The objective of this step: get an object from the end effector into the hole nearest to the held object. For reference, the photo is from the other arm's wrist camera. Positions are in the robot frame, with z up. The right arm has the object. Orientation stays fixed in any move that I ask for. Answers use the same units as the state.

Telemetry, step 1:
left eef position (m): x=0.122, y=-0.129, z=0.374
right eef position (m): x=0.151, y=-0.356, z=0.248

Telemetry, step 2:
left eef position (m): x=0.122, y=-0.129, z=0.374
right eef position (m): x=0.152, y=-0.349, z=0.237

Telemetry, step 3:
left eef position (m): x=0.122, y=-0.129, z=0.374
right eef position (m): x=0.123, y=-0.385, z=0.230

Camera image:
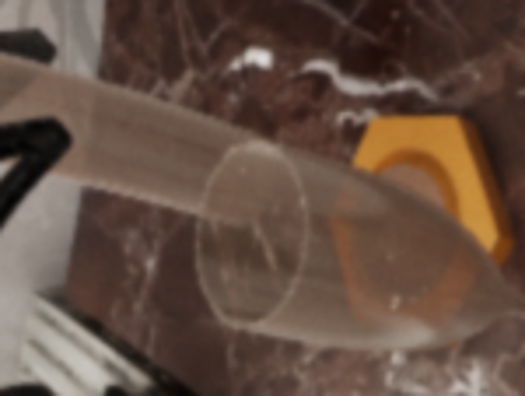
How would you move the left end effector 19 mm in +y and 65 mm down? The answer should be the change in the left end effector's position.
x=0.000, y=0.019, z=-0.065
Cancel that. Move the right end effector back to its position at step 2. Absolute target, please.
x=0.152, y=-0.349, z=0.237
